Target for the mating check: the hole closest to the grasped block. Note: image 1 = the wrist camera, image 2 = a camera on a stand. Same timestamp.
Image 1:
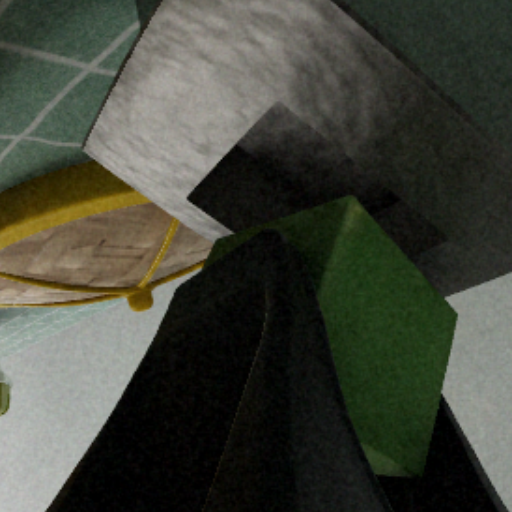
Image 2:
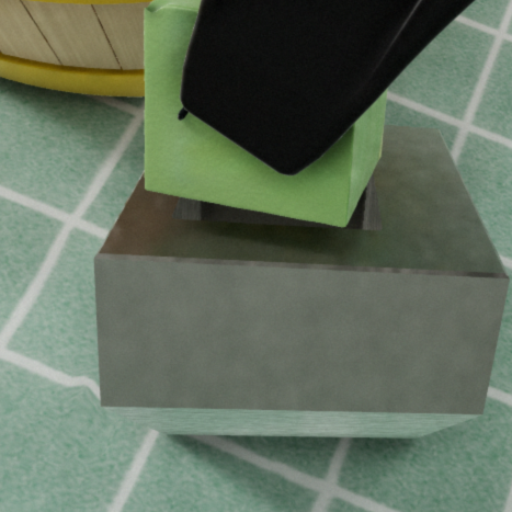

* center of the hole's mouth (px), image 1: (306, 216)
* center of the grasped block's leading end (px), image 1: (335, 274)
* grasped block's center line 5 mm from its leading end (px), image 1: (327, 297)
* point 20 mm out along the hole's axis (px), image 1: (268, 309)
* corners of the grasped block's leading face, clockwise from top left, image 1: (214, 234), (354, 190), (460, 313), (323, 331)
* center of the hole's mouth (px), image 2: (283, 182)
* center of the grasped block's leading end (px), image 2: (274, 175)
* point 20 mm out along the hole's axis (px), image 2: (289, 86)
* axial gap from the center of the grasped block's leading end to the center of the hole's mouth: 5.8 mm
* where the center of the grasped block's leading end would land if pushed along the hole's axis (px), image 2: (273, 203)
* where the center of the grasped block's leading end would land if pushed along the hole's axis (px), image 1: (343, 250)
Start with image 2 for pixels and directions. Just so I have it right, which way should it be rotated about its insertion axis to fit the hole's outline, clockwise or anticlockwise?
Anticlockwise
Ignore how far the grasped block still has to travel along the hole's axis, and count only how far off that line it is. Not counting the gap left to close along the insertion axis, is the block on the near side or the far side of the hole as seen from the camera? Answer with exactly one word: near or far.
near
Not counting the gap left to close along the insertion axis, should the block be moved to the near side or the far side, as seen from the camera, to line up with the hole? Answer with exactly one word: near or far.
far
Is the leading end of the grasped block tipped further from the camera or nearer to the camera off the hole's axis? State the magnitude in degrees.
nearer, 1°
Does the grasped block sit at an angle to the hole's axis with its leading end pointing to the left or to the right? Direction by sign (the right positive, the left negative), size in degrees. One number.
0
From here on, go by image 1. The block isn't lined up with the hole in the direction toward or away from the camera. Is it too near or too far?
Too far
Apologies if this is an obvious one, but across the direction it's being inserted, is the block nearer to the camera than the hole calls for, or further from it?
further
